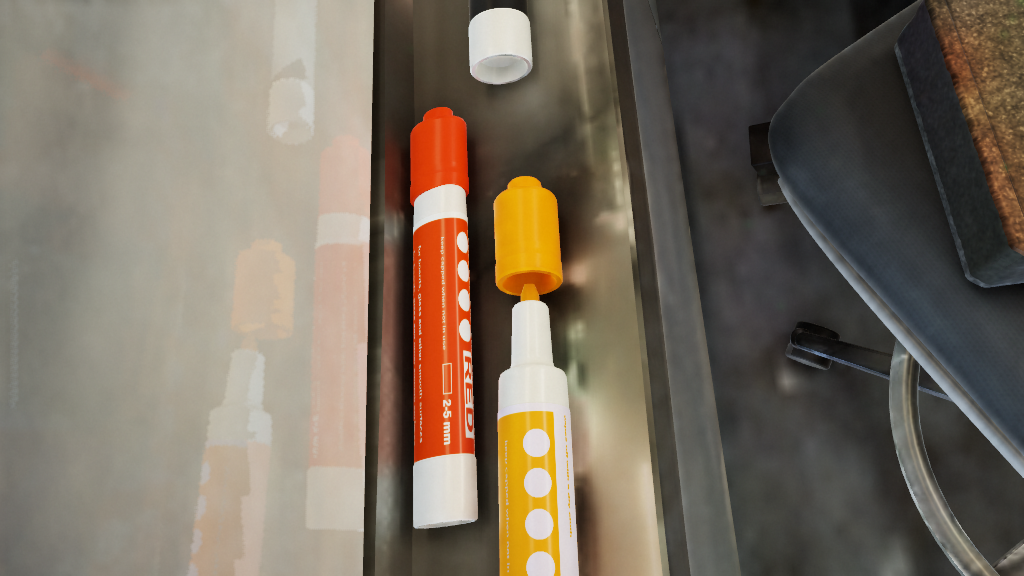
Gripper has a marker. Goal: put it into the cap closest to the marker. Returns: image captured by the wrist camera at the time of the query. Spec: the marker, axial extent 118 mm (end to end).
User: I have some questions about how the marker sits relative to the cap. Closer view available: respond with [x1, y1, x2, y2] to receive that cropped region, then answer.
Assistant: [450, 230, 640, 420]
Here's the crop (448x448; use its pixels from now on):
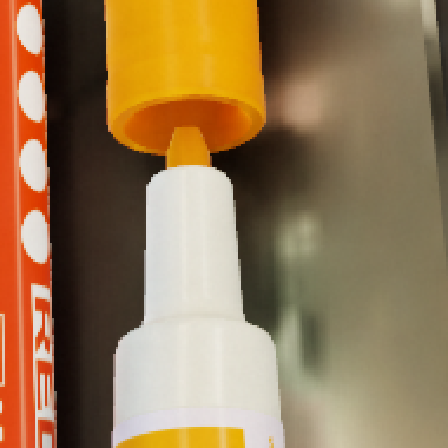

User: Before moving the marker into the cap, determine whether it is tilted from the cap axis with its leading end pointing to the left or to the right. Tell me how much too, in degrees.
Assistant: 1° right

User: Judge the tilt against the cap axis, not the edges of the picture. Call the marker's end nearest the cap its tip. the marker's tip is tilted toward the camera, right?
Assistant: no

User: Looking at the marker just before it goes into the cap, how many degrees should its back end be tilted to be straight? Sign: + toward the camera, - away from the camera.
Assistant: -3°

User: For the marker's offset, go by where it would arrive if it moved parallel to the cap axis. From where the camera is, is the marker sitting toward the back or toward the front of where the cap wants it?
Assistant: front

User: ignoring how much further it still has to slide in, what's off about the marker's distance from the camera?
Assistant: it's too close
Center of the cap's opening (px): [187, 126]
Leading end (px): [187, 129]
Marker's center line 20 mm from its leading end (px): [193, 299]
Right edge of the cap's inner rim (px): [249, 123]
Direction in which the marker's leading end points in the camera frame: [-0.02, -0.90, 0.44]
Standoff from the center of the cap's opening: 1.8 mm
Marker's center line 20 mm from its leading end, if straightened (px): [196, 302]
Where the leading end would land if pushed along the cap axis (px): [186, 114]
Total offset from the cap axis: 3.4 mm
